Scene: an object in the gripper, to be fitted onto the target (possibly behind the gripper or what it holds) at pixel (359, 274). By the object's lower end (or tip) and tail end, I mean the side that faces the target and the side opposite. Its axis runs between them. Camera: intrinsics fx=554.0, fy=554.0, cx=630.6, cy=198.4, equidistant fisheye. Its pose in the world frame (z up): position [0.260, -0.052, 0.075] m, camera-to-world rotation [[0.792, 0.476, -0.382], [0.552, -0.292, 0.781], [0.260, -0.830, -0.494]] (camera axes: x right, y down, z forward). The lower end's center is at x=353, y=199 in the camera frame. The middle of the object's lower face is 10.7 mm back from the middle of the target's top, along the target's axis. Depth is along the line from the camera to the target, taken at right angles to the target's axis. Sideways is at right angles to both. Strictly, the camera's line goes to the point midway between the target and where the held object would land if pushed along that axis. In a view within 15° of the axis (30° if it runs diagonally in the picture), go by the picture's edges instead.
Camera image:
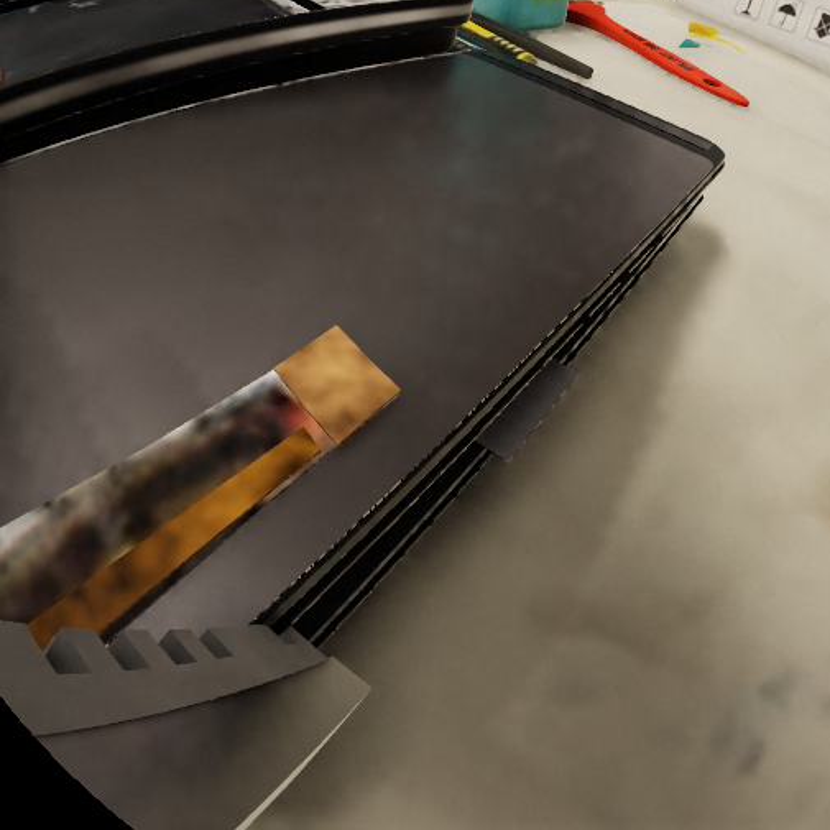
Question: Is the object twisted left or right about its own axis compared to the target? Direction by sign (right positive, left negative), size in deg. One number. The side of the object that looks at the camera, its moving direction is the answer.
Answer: 0.4

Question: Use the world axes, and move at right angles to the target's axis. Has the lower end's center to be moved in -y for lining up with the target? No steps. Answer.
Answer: Yes

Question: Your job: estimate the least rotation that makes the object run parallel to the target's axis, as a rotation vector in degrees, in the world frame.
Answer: [5, 0, 0]

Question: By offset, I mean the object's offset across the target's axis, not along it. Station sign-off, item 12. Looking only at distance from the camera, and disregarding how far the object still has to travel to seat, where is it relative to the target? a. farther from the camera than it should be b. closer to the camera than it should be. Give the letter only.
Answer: a

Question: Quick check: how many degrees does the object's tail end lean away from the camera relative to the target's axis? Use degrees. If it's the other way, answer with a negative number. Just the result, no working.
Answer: 2.6

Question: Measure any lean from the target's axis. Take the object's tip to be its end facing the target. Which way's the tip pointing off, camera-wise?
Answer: Toward the camera.

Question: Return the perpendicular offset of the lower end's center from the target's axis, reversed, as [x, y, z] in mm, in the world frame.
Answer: [3.3, -1.4, 0.0]

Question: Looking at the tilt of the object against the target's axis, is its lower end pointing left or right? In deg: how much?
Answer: 3.9 degrees left

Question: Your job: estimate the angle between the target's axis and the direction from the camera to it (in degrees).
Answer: 48.6

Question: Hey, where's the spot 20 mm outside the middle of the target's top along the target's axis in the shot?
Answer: x=357, y=152

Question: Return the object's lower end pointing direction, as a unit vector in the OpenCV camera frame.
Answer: [-0.30, 0.85, 0.43]

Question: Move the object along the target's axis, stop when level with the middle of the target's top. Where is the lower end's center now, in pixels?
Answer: x=355, y=258
